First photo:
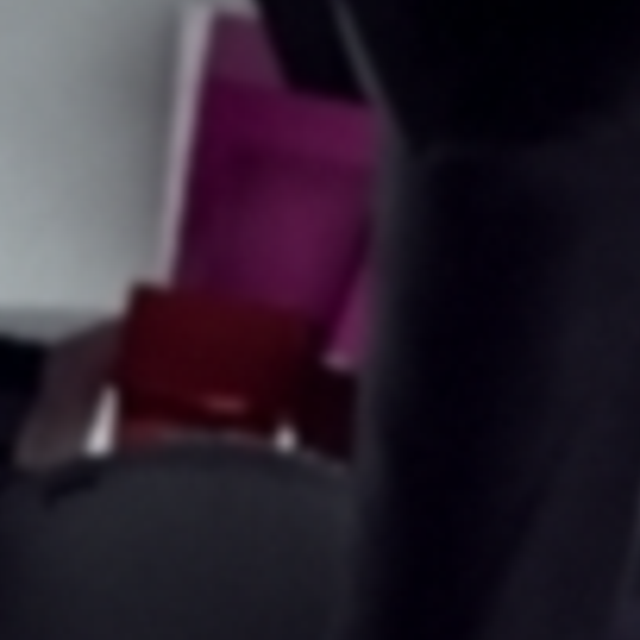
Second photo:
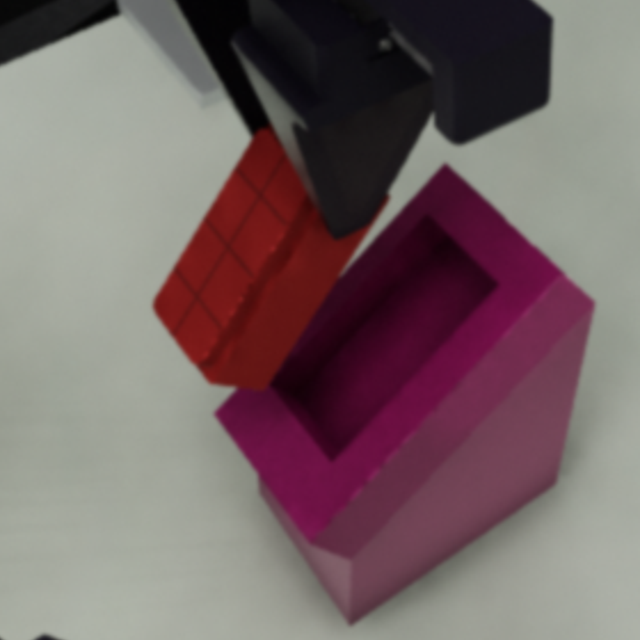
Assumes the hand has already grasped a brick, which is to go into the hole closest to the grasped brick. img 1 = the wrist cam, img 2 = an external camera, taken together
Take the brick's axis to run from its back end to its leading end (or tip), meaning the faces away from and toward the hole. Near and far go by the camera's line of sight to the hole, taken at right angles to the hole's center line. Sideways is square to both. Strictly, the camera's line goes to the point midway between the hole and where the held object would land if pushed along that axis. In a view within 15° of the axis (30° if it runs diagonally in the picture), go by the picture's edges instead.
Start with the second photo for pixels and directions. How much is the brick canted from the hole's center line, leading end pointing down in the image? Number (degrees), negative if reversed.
-15

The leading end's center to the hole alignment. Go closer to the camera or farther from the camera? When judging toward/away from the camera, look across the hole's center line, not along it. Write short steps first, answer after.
The second photo: leading end at (294, 260), hole at (380, 335)
The first photo: leading end at (202, 361), hole at (283, 267)
Let g be the gap along the axis, d the offset away from the second photo's camera, and s the offset downward in the second photo
s ≈ -4.2 mm
In the second photo it looks 29.5 mm out along the axis: 0.59 g + 0.81 d + 0.01 s = 29.5
In the first photo it looks -14.2 mm across the axis (right is positive): -1.0 d + 0.09 s = -14.2
Solving: g = 31.1 mm, d = 13.8 mm
Answer: Closer

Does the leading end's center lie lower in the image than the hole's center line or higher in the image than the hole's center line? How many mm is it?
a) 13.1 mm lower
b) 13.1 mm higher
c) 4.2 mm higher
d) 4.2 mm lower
c
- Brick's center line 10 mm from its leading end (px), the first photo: (195, 408)
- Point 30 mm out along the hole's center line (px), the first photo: (272, 373)
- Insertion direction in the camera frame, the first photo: [0.10, -0.79, 0.61]
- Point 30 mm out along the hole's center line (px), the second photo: (322, 298)
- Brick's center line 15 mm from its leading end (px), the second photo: (253, 252)
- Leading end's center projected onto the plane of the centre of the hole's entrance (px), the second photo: (354, 301)
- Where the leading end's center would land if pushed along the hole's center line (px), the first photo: (219, 251)

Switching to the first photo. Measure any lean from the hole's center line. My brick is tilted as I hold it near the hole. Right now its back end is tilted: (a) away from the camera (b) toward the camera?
a
